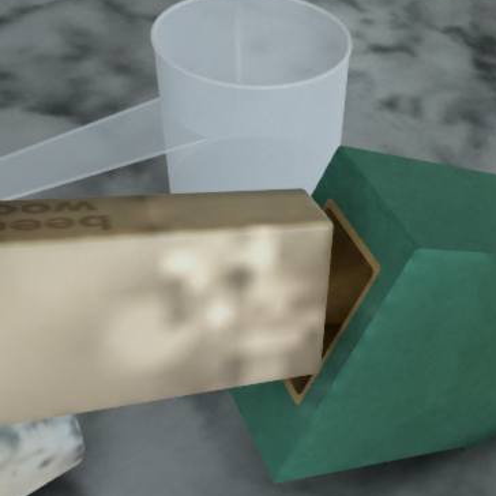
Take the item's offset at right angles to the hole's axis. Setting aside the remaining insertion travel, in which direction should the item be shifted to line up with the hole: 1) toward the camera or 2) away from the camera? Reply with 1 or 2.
2
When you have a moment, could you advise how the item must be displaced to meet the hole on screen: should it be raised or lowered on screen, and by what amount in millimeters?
Lowered, 3.4 mm
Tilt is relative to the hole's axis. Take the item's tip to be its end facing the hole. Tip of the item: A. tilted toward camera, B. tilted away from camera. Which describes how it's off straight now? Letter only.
A
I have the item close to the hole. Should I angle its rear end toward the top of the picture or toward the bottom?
Top
